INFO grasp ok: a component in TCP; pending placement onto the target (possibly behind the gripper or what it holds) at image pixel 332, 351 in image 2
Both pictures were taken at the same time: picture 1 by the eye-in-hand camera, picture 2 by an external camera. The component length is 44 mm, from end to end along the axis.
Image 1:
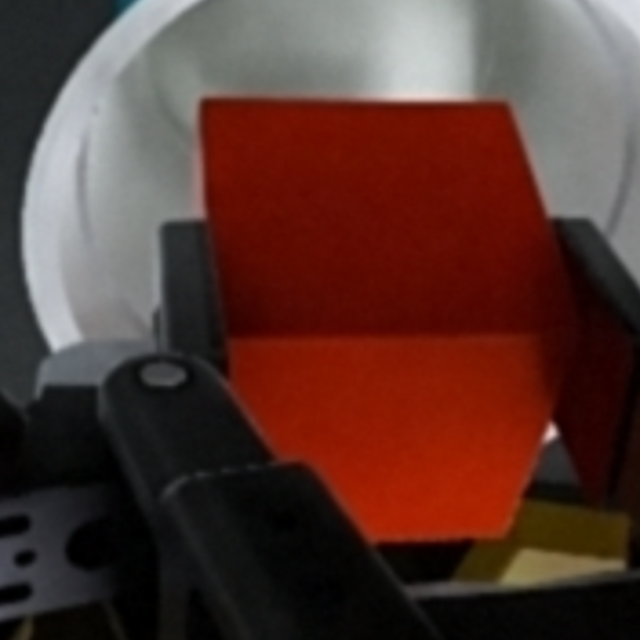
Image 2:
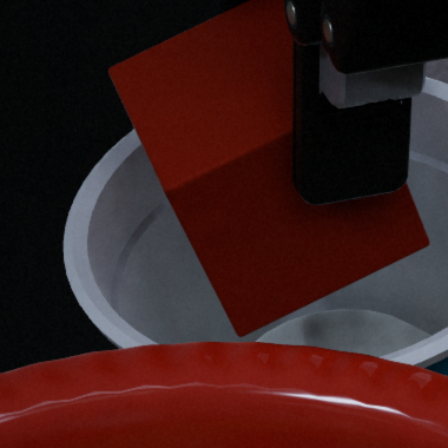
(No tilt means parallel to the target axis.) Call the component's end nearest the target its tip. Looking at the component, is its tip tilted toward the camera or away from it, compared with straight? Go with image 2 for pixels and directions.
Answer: away

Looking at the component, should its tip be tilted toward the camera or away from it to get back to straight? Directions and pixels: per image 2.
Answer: toward

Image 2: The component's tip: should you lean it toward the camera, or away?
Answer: toward

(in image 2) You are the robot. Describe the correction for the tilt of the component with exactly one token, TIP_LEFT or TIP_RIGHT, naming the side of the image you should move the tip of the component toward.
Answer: TIP_LEFT

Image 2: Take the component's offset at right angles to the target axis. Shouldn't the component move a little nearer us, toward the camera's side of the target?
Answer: Yes

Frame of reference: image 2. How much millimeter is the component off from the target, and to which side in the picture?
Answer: 2.6 mm to the left

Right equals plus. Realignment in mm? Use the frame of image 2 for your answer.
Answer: 2.6 mm
